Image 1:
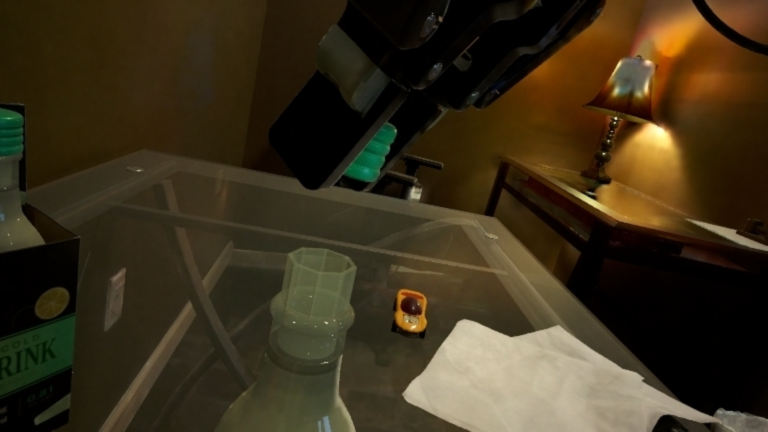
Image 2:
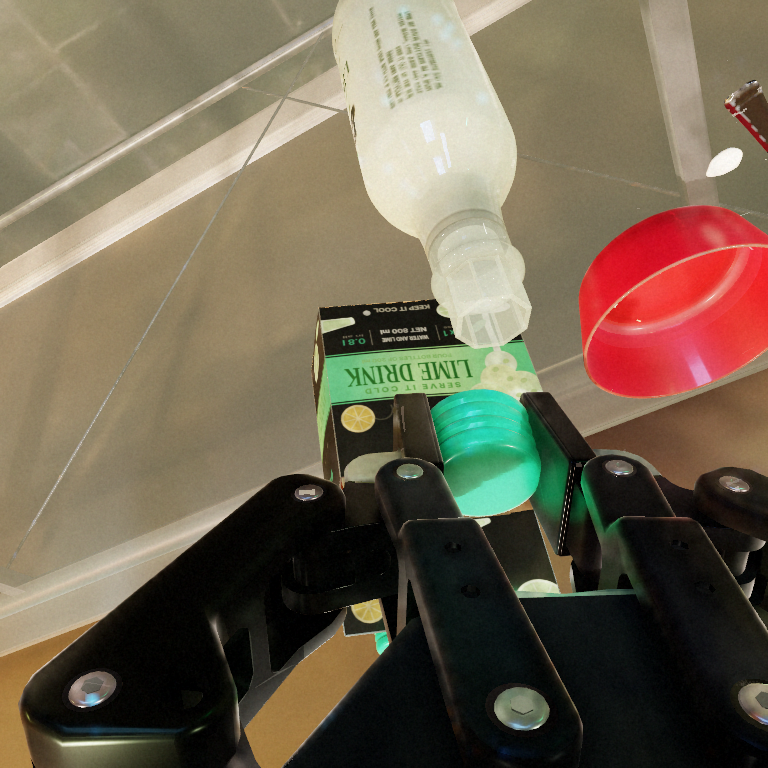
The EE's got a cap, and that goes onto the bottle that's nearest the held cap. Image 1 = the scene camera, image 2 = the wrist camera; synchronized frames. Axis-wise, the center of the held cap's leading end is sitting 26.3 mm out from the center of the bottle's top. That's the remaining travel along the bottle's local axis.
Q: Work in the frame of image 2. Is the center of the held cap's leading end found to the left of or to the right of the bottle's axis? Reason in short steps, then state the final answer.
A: Leading end at (474, 426), bottle at (493, 322)
Gap along the axis ≈ 26.3 mm
Pushed straight on, it lands at (451, 344)
Its miss has a component of 46.1 px left
Scale that way ≈ 3.94 px/mm
Offset = 46.1 / 3.94 = 11.7 mm
Final answer: Left
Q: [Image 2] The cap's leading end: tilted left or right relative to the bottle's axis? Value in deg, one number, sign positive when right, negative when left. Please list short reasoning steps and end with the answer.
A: Leading end at (474, 426)
10 mm back along its center line: (480, 458)
If it were straight, that would be at (484, 462)
The difference has a component of 2.4 px left
At about 4.43 px/mm, that's 2.4 / 4.43 = 0.5 mm
Its back end leans asin(0.5 / 10) = 3° that way, so its leading end points right
Final answer: 3
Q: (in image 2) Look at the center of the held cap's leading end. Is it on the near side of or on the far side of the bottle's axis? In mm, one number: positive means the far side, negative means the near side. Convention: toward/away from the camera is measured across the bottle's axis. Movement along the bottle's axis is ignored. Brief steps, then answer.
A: Image 2: leading end at (474, 426), bottle at (493, 322)
Image 1: leading end at (336, 165), bottle at (322, 260)
Let g be the gap along the axis, d the offset away from image 2's camera, and s the offset to the right in image 2
s ≈ -11.7 mm
In image 2 it looks 21.9 mm out along the axis: 0.76 g + 0.64 d + 0.03 s = 21.9
In image 1 it looks -1.4 mm across the axis (right is positive): -0.99 d - 0.16 s = -1.4
Solving: g = 26.5 mm, d = 3.3 mm
Final answer: 3.3
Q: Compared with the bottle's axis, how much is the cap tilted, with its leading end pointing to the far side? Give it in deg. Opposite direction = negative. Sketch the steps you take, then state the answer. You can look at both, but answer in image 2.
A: If it were straight, the cap would be seen about 57° from end-on
It's seen about 46° from end-on
Its back end leans 57 - 46 = 11° to the near side, so its leading end points to the far side
Final answer: 11
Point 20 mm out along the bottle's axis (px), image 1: (335, 195)
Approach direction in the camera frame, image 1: [-0.21, 0.94, 0.26]
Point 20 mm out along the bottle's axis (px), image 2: (513, 384)
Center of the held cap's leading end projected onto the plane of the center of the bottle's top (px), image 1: (321, 245)
